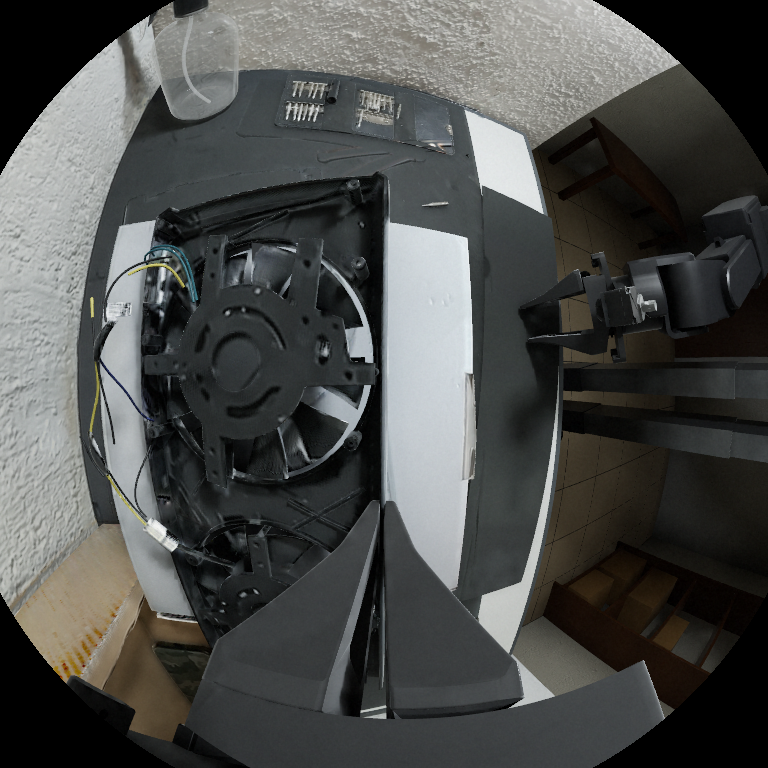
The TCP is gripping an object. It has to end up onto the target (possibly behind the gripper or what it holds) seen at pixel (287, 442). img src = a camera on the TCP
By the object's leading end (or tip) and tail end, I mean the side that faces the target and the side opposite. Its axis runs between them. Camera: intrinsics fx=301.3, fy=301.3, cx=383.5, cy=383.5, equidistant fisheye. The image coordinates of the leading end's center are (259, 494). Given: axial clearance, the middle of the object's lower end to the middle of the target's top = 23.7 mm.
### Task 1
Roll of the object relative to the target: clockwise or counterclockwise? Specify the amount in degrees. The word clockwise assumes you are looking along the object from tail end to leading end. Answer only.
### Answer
0 degrees

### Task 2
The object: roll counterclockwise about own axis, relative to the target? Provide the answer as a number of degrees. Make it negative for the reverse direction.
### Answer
0

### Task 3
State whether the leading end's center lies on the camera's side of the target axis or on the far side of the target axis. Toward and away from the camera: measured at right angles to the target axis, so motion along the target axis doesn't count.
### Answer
Far side

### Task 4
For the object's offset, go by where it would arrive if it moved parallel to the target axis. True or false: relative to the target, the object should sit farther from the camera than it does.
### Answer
False

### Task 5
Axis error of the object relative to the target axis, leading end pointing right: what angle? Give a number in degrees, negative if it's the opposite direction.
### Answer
19

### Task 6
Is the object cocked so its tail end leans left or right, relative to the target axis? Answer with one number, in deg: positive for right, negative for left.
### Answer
-19

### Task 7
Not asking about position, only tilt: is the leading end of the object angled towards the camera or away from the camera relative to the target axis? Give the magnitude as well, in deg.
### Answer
Towards, 7 degrees

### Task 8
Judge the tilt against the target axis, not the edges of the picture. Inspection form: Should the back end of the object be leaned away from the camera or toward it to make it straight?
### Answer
The back end should be leaned 7° toward the camera.
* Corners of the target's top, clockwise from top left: (118, 223), (472, 237), (461, 590), (151, 613)
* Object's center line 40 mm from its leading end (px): (206, 543)
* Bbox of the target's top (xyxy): [118, 223, 472, 613]
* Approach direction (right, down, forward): [-0.29, -0.03, 0.96]
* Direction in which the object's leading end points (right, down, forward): [0.05, -0.06, 1.00]
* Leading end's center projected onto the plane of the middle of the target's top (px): (264, 476)
